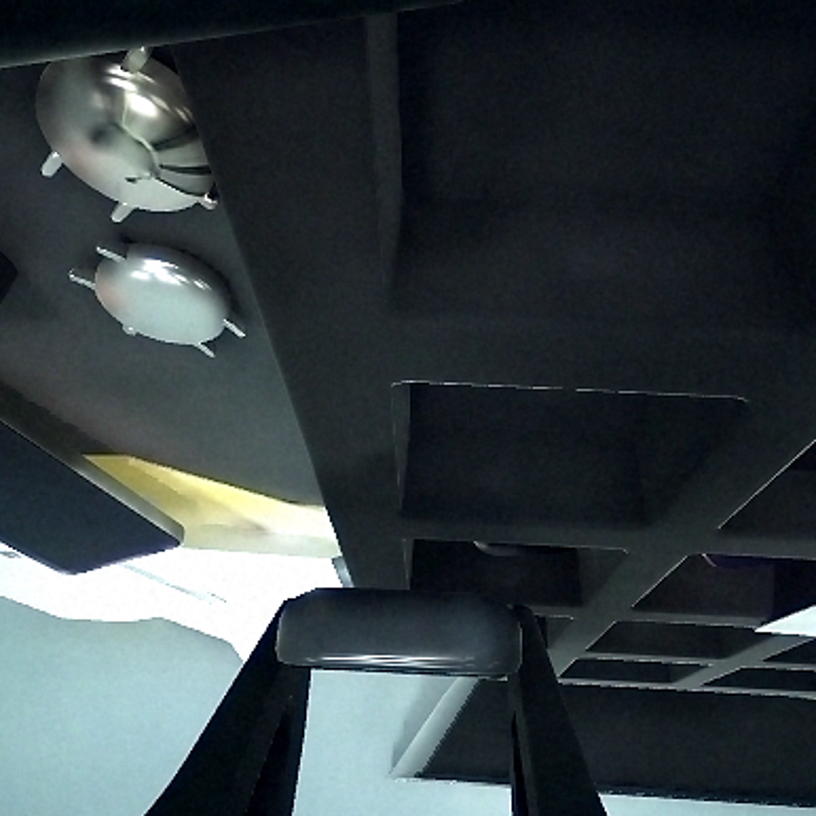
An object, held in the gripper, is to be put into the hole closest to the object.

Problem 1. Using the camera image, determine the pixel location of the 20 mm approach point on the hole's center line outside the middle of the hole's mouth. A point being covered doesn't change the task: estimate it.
(546, 566)

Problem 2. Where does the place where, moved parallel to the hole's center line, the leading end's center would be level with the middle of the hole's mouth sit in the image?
(418, 455)

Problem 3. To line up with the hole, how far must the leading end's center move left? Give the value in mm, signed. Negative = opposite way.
-25

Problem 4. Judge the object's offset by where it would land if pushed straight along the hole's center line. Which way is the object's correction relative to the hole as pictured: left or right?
Right

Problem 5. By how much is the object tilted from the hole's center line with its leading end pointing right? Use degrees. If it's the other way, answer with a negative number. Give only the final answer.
0.2

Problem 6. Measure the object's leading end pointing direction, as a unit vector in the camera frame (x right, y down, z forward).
[0.04, -0.92, 0.39]

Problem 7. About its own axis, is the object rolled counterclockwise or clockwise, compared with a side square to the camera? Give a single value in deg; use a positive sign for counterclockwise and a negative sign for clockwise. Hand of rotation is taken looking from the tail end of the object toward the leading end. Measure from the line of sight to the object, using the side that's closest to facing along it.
4.6

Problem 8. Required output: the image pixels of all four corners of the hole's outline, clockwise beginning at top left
(386, 382), (756, 400), (646, 530), (399, 517)

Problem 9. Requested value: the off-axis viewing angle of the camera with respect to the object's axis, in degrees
85.8°

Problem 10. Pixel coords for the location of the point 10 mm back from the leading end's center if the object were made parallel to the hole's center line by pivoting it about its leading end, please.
(403, 659)

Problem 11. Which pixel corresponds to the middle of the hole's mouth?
(541, 470)

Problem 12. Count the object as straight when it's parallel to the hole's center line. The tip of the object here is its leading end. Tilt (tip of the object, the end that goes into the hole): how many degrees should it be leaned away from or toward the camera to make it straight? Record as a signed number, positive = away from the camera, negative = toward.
10.4°

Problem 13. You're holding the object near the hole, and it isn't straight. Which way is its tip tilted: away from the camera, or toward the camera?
toward

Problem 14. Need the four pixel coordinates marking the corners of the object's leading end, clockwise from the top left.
(286, 582), (511, 592), (496, 610), (336, 603)

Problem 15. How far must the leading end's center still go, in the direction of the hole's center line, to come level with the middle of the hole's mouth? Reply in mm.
28 mm

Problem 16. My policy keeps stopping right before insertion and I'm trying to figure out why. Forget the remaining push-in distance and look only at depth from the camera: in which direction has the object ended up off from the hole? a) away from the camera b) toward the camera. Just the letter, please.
b

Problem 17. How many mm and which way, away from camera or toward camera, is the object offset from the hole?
6 mm toward the camera.

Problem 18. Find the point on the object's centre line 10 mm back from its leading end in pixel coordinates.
(404, 660)

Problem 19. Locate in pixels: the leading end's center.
(408, 598)
